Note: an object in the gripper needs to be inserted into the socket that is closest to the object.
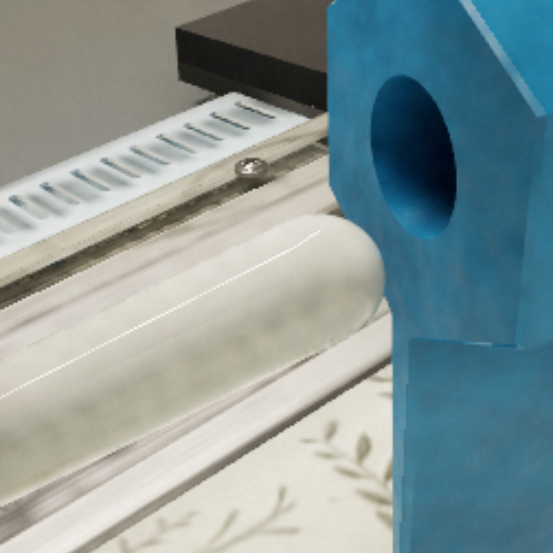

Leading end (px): (378, 249)
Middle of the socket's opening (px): (410, 158)
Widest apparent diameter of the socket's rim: 167 px
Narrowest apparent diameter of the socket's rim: 80 px
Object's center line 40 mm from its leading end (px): (31, 417)
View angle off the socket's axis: 63°
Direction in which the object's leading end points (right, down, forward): [0.88, -0.45, -0.17]
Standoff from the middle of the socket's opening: 0.0064 m
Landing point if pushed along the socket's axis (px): (436, 235)
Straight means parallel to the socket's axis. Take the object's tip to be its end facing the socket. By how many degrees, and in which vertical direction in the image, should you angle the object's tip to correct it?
14° down
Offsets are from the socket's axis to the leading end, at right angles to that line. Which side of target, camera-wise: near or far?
Near.
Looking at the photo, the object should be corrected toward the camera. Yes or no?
No
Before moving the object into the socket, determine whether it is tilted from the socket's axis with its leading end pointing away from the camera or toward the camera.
Toward
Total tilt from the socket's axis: 23°
